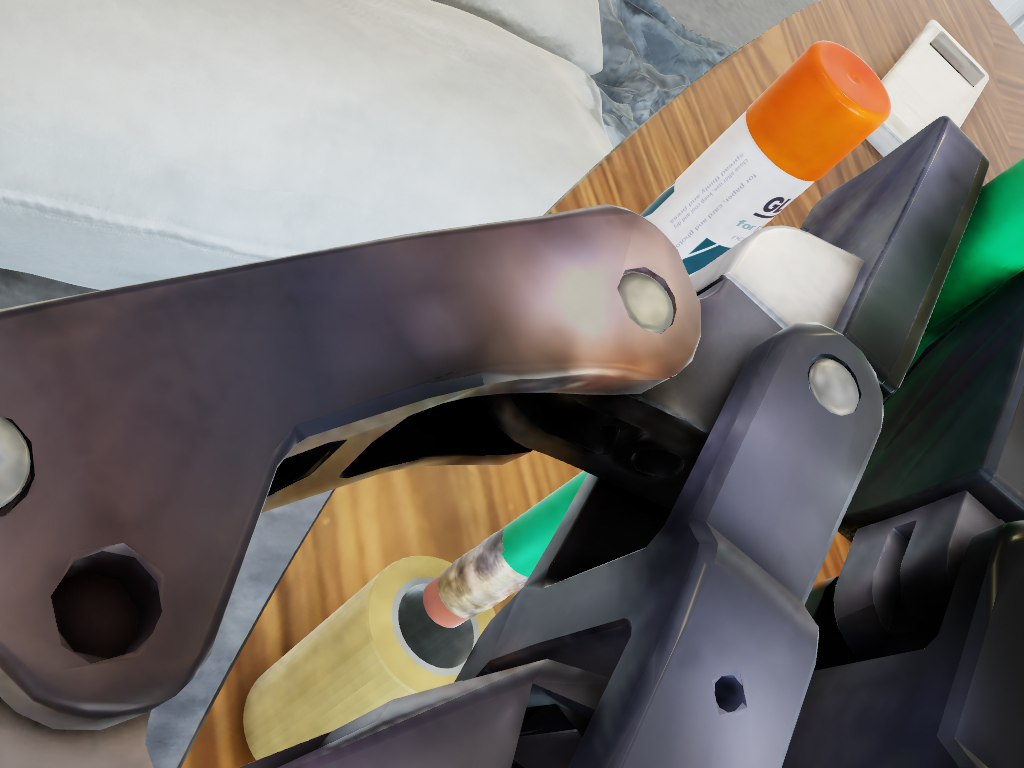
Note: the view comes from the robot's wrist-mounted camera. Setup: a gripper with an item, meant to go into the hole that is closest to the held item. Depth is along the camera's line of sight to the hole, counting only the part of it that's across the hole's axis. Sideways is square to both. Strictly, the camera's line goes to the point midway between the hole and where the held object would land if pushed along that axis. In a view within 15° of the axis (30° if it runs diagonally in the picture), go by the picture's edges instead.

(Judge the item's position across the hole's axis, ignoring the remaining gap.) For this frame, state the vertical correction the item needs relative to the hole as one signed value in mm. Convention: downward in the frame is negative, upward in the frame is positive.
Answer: -2.2 mm

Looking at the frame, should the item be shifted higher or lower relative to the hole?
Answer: Lower

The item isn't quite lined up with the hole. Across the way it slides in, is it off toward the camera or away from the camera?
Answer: away

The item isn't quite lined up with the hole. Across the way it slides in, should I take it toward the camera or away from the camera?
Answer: toward

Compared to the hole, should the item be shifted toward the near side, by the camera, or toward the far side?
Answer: Toward the near side, 2.5 mm.
